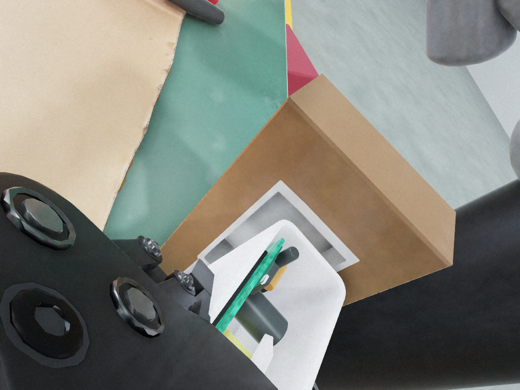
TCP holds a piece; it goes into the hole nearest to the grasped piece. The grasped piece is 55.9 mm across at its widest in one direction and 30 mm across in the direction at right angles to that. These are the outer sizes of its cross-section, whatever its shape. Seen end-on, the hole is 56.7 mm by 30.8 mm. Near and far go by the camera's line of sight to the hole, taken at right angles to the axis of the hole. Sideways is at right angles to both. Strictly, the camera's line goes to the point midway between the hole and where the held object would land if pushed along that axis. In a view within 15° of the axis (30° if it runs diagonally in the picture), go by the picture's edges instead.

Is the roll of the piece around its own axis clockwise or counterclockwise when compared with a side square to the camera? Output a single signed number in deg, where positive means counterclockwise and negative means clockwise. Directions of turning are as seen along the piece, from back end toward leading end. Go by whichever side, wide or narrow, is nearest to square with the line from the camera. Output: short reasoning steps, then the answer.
Across its leading end, its midline runs from [236, 248] to [286, 304]
Square to the camera, that would run from [230, 254] to [294, 299]
So it's rolled about 20° clockwise
So: -20
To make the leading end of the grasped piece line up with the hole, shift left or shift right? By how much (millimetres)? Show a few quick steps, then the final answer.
Leading end at [261, 277], hole at [264, 258]
Gap along the axis ≈ 7.3 mm
Pushed straight in, it lands at [271, 263]
Its miss has a component of 8.8 px right
Scale that way ≈ 2.72 px/mm
Offset = 8.8 / 2.72 = 3.2 mm
So: left, 3.2 mm
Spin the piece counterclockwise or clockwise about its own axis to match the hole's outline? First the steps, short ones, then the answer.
Across its leading end, its midline runs from [236, 248] to [286, 304]
Matched to the hole, that would run from [234, 250] to [288, 303]
So it's rolled about 4° clockwise
So: counterclockwise
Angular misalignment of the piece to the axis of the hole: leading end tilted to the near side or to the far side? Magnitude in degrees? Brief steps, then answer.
Leading end at [261, 277]
20 mm back along its center line: [232, 320]
If it were straight, that would be at [231, 320]
The difference has a component of 0.7 px to the near side
At about 1.6 px/mm, that's 0.7 / 1.6 = 0.4 mm
Its back end leans asin(0.4 / 20) = 1° that way, so its leading end points to the far side
So: far side, 1°
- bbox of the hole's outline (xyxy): [202, 190, 347, 307]
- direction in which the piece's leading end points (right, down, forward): [0.45, -0.49, 0.75]
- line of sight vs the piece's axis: 53°
